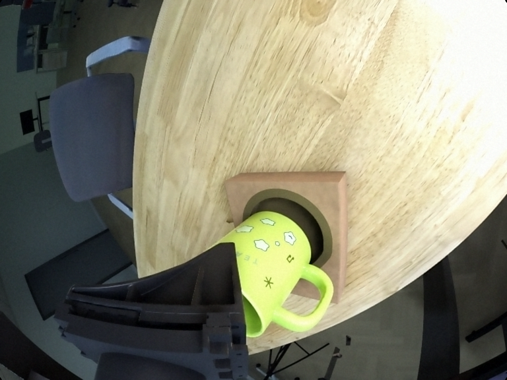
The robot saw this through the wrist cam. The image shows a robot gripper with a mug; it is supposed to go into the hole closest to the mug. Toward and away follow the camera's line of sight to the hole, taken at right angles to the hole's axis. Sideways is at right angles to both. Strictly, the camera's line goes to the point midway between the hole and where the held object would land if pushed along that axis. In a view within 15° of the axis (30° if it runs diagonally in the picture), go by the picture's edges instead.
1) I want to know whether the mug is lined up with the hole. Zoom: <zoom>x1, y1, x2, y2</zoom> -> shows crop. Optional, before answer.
<zoom>220, 150, 390, 320</zoom>
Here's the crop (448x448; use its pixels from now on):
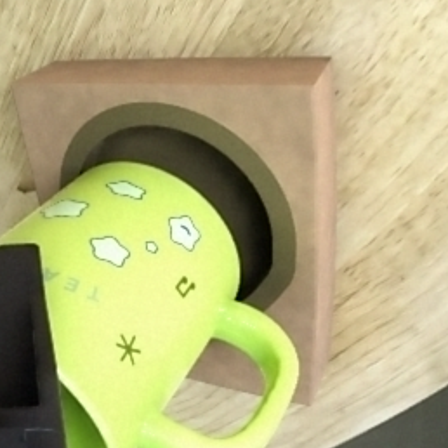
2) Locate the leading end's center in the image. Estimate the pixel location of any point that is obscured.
(148, 248)
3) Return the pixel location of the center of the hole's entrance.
(169, 226)
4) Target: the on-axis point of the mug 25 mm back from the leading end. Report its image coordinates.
(117, 283)
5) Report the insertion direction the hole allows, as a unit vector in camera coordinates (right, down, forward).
[0.55, -0.35, 0.76]
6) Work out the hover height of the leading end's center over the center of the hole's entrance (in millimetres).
3.1
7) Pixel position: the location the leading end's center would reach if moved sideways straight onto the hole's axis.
(165, 230)
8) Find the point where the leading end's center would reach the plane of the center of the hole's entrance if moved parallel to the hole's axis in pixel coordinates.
(152, 244)
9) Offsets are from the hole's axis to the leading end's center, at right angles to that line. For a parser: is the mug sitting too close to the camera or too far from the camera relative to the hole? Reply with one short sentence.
It is too far from the camera.
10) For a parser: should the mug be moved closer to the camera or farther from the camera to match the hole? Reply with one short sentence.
It should be moved closer to the camera.
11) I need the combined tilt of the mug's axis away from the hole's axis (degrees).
1
